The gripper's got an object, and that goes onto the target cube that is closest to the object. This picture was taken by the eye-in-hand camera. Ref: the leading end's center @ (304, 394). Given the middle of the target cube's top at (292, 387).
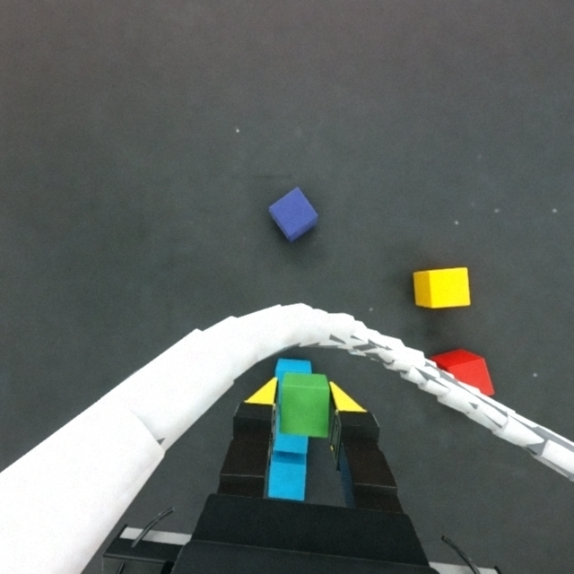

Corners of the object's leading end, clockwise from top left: (284, 371), (325, 374), (323, 416), (282, 413)
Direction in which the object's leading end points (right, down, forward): [0.06, 0.06, 1.00]
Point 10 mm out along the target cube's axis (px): (291, 392)
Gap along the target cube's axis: 26.8 mm
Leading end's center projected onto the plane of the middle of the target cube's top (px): (303, 380)
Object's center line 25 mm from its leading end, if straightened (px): (304, 410)
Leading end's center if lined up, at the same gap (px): (291, 402)
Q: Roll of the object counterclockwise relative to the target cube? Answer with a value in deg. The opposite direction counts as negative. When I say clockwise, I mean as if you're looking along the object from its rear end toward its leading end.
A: 1
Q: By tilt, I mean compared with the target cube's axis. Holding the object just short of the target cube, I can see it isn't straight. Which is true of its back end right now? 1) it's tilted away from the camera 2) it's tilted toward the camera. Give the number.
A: 2
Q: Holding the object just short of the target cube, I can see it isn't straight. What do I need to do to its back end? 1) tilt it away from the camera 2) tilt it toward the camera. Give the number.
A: 1
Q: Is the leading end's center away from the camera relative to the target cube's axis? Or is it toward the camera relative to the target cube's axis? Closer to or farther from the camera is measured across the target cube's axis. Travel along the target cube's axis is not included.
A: Toward
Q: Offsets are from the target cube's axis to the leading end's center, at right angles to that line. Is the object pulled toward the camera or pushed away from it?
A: pulled
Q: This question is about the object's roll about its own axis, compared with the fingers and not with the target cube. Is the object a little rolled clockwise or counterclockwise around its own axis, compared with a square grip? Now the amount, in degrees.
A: Counterclockwise, 1°
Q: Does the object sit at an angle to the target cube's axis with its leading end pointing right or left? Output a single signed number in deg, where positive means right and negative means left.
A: 0
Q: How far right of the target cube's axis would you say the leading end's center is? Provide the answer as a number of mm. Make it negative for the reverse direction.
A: 9.2
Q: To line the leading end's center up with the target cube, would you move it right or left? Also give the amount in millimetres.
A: Left, 9.2 mm
